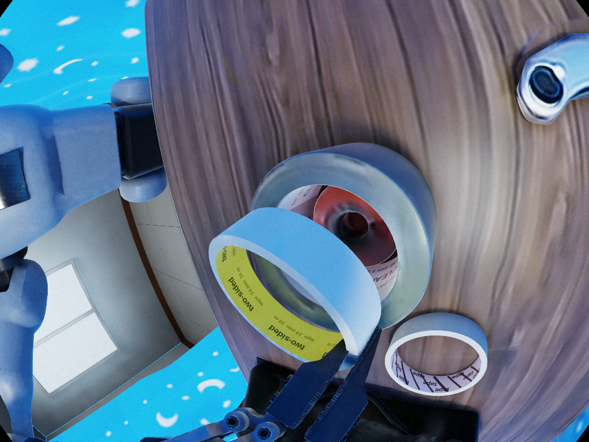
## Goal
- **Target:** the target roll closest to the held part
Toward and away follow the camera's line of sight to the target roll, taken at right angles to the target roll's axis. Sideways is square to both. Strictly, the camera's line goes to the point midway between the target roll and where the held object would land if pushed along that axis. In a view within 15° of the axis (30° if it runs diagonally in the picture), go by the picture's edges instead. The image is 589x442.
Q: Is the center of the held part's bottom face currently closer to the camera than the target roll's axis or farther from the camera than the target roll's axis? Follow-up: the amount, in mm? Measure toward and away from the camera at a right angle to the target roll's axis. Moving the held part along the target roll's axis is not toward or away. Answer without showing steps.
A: 13 mm farther

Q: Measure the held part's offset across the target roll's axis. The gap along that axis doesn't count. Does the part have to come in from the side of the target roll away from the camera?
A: Yes

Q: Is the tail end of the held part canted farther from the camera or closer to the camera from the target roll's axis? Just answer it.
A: farther

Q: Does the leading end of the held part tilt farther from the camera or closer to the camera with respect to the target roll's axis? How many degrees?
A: 13° closer

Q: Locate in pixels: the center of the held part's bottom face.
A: (300, 283)

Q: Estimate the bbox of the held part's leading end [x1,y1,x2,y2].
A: [238, 207, 380, 338]

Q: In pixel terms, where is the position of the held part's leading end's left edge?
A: (239, 226)

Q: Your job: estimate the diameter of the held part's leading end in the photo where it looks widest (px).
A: 171

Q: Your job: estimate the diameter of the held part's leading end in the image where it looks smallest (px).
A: 91

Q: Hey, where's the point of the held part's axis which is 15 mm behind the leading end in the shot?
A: (283, 301)

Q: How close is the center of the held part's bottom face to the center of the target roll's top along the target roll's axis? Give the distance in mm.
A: 14 mm

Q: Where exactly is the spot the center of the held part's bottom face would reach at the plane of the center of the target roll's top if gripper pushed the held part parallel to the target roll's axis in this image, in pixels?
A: (313, 270)

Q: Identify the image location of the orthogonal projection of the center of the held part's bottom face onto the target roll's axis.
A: (312, 270)

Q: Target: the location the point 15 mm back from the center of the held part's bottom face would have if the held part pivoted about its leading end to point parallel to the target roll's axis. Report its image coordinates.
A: (285, 298)
